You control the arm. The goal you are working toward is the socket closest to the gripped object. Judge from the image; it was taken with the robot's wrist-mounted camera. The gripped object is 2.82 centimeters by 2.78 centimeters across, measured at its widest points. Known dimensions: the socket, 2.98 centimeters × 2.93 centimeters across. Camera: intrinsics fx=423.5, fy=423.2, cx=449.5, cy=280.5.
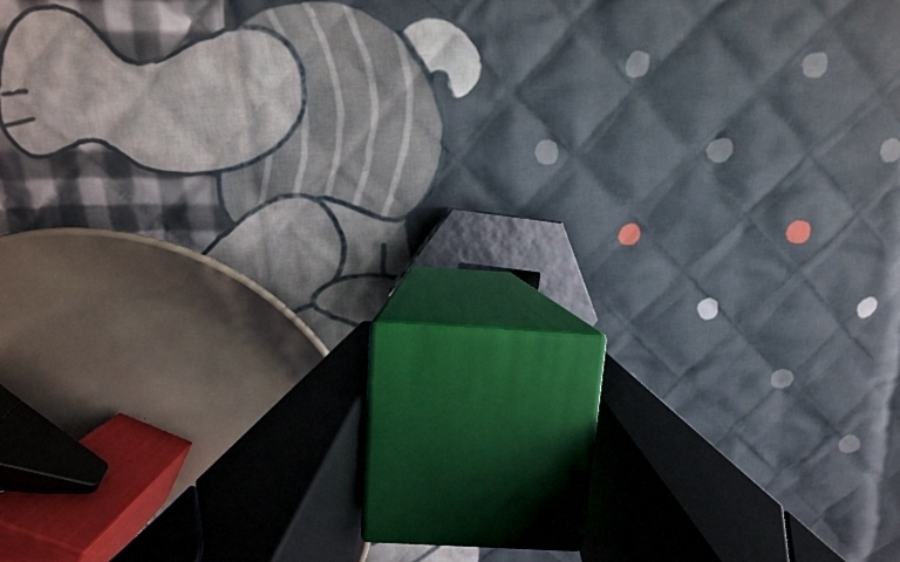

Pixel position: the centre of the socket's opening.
(493,308)

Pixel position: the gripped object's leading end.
(457,319)

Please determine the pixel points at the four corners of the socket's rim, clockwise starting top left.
(458,262), (541,272), (527,352), (447,343)

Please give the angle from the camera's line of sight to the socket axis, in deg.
16.1°

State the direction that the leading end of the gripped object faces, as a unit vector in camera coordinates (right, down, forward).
[-0.02, -0.13, 0.99]

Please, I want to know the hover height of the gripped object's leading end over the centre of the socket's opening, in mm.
31.7 mm

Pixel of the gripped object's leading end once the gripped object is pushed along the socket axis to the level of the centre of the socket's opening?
(452,295)

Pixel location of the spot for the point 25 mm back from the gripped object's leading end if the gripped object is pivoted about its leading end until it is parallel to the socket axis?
(464,349)

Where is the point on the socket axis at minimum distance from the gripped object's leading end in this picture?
(509,335)

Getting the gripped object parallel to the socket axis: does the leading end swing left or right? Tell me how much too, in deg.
Left, 0.8°

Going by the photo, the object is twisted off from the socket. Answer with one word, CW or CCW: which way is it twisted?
CCW

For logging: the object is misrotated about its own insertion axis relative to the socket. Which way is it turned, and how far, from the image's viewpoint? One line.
counterclockwise 3.5 degrees

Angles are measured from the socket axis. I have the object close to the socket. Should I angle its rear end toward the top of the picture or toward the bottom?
Bottom

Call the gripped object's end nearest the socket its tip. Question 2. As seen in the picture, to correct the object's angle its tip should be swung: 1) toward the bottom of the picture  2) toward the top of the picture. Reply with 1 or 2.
2

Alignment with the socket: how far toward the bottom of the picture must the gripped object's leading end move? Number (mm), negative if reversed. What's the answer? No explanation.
5.0

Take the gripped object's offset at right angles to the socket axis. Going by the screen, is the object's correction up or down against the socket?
The correction is down on the screen.
